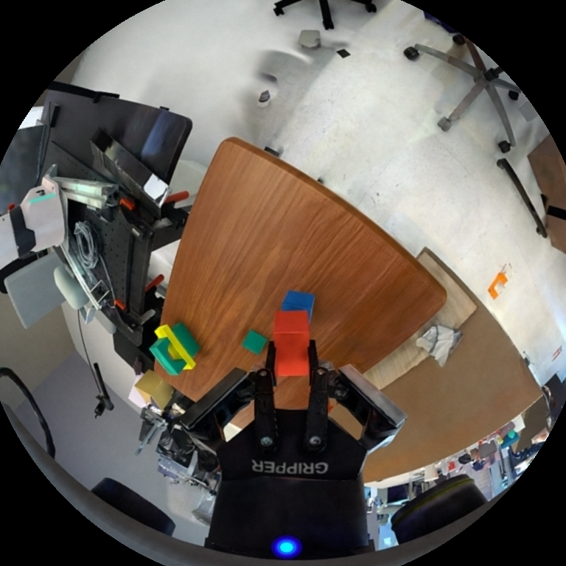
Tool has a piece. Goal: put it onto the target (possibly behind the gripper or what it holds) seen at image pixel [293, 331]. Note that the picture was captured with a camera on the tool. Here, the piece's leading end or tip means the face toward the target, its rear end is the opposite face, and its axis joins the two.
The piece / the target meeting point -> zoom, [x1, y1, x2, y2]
[230, 260, 350, 380]
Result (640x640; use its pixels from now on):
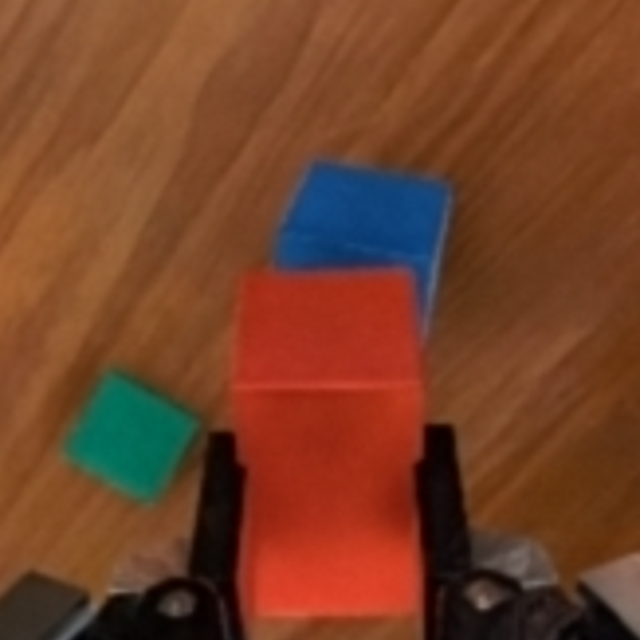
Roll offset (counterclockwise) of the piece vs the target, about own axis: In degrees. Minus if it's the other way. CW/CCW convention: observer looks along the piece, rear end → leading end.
5.0
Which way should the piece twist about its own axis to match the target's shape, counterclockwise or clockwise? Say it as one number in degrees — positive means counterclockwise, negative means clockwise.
-5.0
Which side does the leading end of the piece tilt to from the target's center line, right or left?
left
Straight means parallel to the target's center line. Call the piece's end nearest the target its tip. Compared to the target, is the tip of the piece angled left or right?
Left.
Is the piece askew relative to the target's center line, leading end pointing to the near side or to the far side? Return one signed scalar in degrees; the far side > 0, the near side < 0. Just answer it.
-1.1
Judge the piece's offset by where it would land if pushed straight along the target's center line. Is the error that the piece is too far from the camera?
No
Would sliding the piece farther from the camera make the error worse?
No
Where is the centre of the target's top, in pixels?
[341, 378]
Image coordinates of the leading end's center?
[331, 395]
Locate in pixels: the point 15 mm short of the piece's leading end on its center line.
[331, 454]
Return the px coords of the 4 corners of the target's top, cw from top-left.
[273, 232], [434, 260], [398, 501], [262, 474]
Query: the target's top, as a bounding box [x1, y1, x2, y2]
[262, 232, 434, 501]
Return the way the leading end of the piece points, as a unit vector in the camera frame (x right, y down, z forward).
[0.03, -0.50, 0.86]
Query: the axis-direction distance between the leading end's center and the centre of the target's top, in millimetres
7.4
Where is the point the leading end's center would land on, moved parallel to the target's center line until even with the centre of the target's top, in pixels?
[339, 370]
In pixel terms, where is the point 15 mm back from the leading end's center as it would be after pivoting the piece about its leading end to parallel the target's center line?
[313, 448]
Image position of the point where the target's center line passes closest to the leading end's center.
[332, 402]
